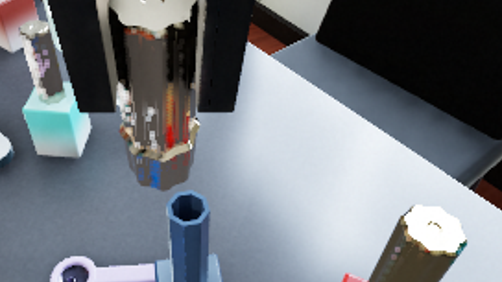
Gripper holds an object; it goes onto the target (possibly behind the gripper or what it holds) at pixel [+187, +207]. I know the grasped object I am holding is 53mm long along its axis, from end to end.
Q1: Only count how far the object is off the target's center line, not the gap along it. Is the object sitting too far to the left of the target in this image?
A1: Yes

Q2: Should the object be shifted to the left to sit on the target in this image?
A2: No

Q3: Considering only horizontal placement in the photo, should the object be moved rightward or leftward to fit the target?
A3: It should be moved rightward.

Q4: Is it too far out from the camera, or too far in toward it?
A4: Too far in toward the camera, 4.6 mm.

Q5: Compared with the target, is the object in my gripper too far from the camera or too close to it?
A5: It's too close to the camera.

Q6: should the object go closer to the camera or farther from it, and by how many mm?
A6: farther from the camera, 4.6 mm

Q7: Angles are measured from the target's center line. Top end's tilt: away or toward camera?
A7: toward

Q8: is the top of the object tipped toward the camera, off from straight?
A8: yes
